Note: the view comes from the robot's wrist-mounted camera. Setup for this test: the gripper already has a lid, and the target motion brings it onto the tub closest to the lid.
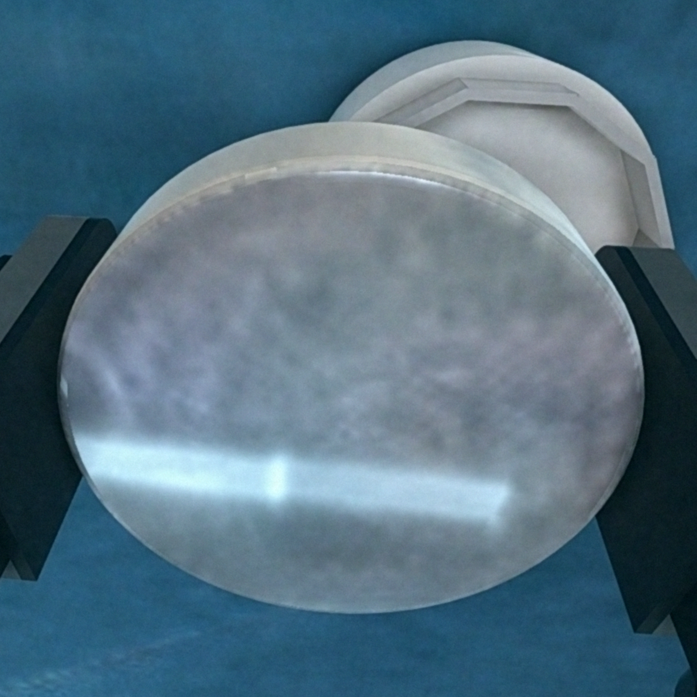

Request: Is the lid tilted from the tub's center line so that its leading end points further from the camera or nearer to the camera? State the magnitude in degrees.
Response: Nearer, 3.5 degrees
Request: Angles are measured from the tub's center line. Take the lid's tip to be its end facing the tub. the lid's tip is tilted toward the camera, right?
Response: yes
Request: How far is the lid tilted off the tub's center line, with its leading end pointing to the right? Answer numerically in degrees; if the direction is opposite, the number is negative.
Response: 1.3
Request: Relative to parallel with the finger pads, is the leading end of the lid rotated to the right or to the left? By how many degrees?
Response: Left, 0.1 degrees
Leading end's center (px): (340, 379)
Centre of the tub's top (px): (479, 280)
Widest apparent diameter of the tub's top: 381 px
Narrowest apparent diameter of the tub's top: 320 px
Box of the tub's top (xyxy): [304, 87, 673, 421]
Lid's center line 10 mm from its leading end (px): (338, 435)
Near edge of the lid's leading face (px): (267, 128)
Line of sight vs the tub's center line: 26.2 degrees
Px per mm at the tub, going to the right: 7.2
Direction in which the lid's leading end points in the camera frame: [0.08, -0.61, 0.79]
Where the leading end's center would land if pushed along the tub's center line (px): (342, 291)
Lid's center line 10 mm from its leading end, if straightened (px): (339, 431)
